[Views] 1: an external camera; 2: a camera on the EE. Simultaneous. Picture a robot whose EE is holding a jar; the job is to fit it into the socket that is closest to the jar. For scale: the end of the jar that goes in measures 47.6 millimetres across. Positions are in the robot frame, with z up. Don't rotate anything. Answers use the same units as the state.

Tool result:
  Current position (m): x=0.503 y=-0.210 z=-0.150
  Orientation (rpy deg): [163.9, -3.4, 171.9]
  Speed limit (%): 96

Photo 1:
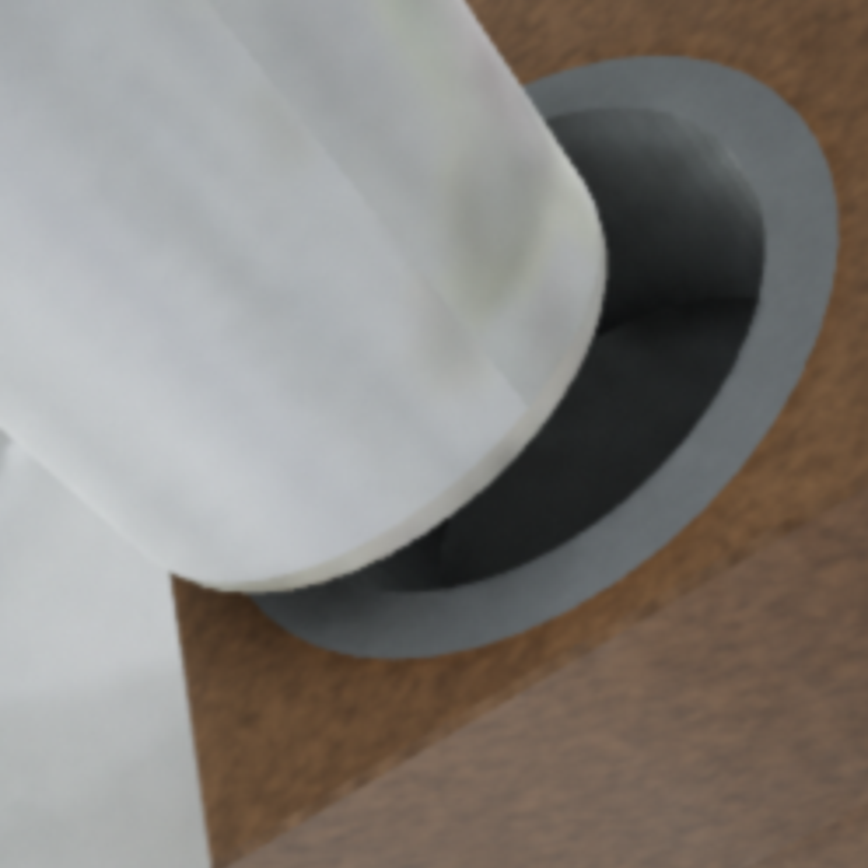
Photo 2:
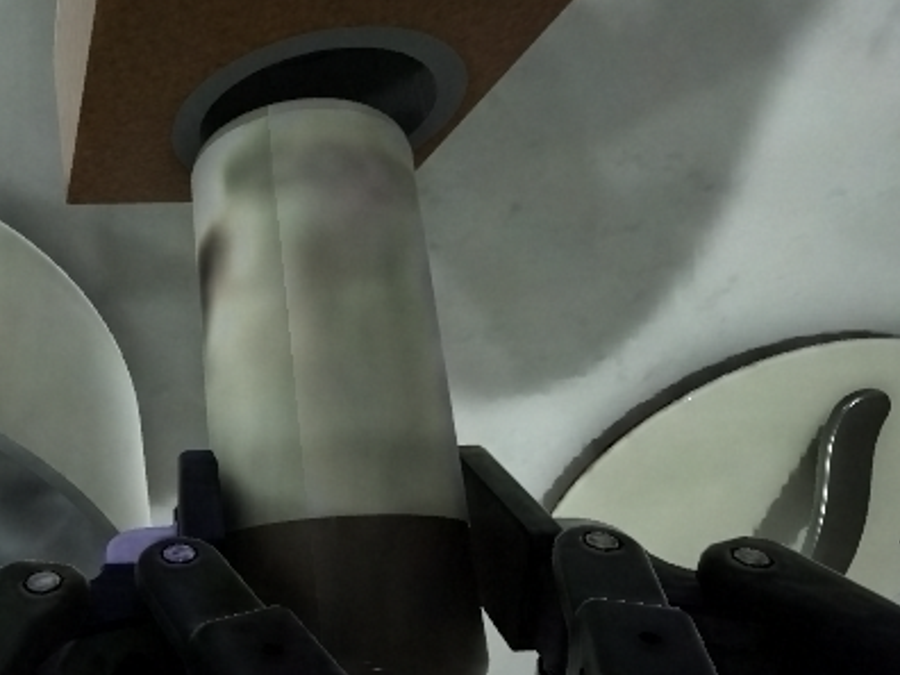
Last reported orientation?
[163.9, -3.4, 171.9]
